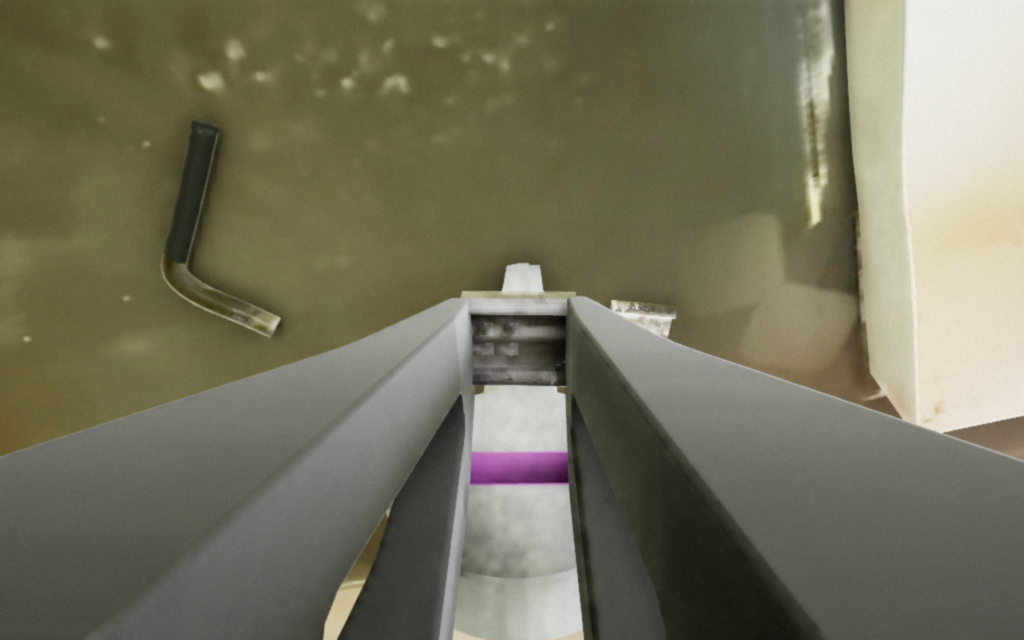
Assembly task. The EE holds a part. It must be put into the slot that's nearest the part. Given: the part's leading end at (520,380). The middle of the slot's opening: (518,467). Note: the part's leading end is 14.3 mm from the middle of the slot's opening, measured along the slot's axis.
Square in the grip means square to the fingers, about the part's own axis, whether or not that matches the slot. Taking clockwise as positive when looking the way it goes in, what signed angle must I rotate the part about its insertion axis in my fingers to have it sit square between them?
-2.6°

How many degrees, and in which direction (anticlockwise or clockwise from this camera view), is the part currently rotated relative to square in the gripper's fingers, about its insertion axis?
2.6°, clockwise

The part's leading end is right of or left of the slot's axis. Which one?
Right

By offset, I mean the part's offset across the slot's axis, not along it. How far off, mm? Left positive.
-0.7 mm

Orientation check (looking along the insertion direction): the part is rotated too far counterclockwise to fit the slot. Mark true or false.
False

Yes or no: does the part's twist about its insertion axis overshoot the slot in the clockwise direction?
Yes

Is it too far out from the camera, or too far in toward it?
Too far out from the camera, 2.3 mm.

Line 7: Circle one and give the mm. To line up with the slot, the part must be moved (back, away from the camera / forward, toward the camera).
Forward, toward the camera, 2.3 mm
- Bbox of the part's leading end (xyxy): [464, 371, 574, 390]
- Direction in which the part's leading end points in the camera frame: [0.03, 0.86, 0.51]
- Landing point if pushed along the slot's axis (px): (522,457)
